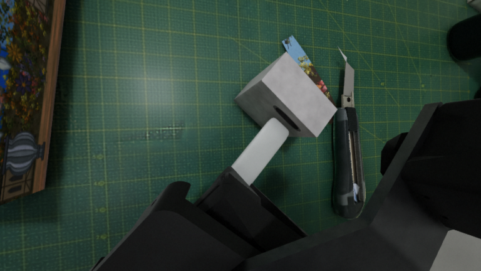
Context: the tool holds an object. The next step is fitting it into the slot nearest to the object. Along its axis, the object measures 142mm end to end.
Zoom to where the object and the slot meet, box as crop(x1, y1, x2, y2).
crop(210, 90, 320, 200)
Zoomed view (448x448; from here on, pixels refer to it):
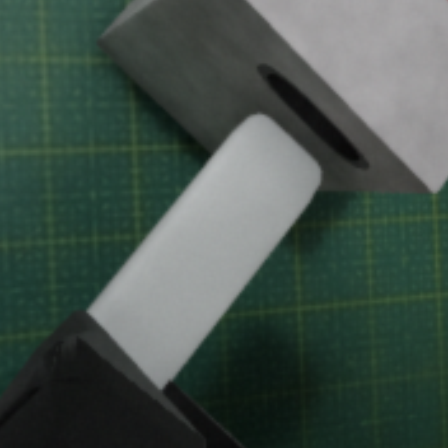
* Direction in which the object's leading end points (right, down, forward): [0.63, -0.77, 0.12]
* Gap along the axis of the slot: 0.0035 m
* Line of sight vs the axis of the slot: 66°
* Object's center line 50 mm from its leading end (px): (149, 320)
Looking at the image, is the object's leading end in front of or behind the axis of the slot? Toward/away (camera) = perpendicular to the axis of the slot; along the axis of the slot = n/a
Behind
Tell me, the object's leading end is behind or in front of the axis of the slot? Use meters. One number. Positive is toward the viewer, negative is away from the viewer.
-0.0076
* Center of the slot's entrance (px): (313, 118)
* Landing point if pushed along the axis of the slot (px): (302, 127)
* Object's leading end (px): (293, 139)
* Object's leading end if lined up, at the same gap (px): (303, 130)
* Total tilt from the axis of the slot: 4°
